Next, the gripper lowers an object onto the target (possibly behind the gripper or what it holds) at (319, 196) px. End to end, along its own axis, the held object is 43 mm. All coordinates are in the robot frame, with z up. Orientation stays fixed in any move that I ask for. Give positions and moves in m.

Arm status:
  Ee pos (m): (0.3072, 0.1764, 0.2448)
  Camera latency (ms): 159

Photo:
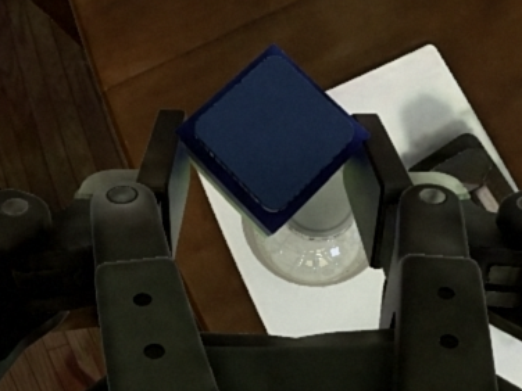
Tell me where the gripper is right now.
(0.3072, 0.1764, 0.2448)
